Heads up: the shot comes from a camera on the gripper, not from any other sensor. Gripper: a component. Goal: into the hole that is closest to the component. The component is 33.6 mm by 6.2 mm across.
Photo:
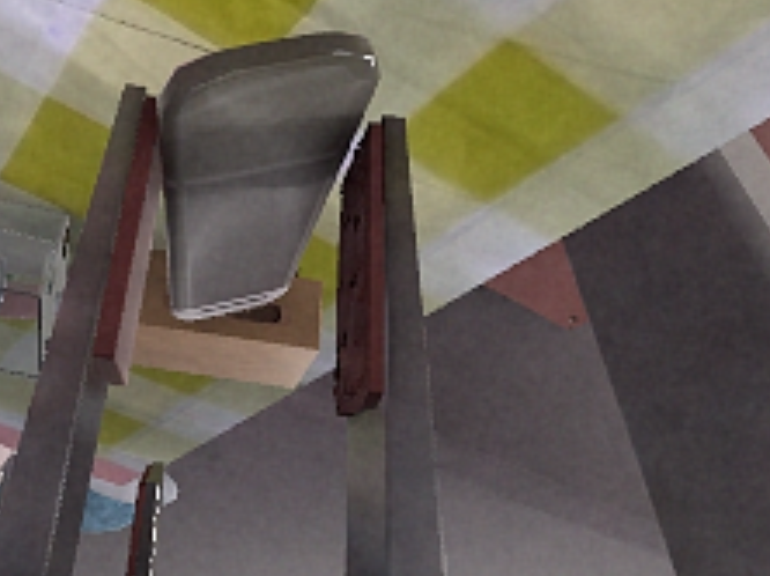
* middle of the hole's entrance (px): (227,306)
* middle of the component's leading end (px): (227,304)
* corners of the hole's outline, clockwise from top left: (175,288), (281,303), (280,325), (172,309)
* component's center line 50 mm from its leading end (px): (240,238)

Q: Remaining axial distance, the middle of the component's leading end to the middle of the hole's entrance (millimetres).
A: Unclear at this size: about 14 to 36 mm. A closer look would settle it.
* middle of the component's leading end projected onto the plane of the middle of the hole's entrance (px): (224,322)
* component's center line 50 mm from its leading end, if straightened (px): (239,233)

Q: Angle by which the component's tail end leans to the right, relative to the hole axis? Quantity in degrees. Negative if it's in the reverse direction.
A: 0.6

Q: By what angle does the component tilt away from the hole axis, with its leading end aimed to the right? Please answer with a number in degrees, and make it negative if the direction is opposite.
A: -0.6

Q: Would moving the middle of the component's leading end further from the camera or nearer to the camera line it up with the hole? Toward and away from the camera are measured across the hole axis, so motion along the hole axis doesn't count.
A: further

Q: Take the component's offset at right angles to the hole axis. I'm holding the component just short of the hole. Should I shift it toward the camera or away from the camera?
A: I should shift it away from the camera.

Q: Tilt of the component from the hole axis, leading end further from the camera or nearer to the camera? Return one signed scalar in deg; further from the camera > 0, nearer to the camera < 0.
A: 1.4

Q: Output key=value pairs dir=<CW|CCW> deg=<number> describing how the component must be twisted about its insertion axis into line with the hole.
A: dir=CW deg=21.5

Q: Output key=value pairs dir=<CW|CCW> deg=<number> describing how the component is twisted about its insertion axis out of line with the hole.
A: dir=CCW deg=21.5
